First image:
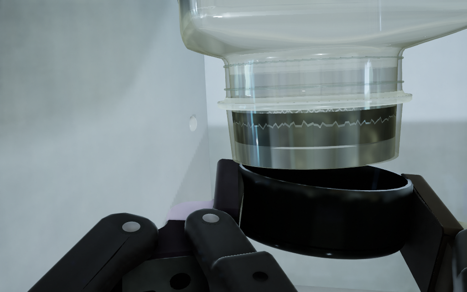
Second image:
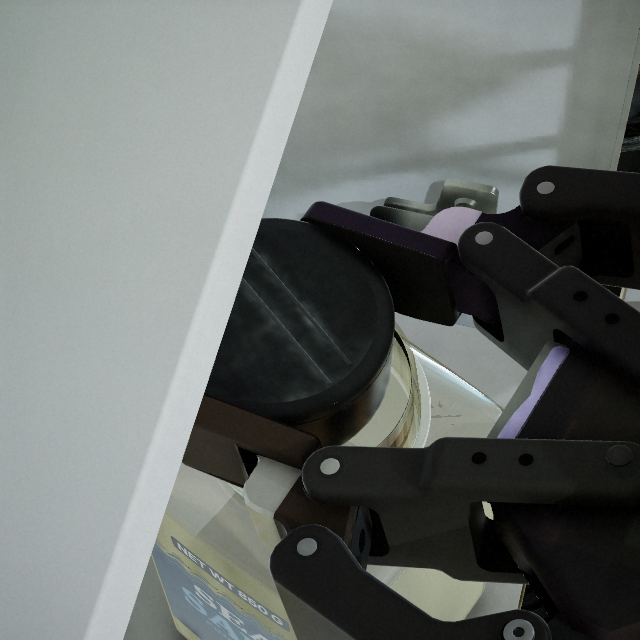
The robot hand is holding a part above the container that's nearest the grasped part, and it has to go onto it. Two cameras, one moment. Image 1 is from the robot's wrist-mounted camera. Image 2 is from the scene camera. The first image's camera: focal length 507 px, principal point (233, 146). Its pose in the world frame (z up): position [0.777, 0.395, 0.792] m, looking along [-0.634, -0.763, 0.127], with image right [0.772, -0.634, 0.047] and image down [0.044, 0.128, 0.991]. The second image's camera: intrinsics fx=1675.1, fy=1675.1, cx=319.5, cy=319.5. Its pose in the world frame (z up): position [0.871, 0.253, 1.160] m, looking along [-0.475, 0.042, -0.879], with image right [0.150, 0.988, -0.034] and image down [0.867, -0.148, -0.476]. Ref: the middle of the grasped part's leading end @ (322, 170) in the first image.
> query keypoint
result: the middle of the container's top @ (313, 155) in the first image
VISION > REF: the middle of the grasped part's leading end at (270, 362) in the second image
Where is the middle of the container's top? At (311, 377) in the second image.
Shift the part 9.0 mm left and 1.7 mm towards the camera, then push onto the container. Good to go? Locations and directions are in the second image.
Not yet. That move goes the wrong way. Tilt the part's tail end 4° left and 7° towards the camera, pivoting on its leading end. Shift the part 9.0 mm right and 1.7 mm towards the camera. Then push it straight on.
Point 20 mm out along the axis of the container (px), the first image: (315, 220)
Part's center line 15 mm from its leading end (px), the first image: (317, 216)
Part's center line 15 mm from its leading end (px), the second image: (269, 324)
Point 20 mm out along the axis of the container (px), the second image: (308, 336)
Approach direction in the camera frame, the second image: [0.03, 0.48, 0.88]
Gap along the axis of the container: 6.2 mm
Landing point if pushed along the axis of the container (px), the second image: (272, 374)
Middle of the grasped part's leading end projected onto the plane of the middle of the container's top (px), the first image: (322, 150)

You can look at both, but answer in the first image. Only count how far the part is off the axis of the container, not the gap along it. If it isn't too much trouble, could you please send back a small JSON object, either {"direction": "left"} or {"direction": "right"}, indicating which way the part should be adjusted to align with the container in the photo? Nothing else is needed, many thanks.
{"direction": "left"}
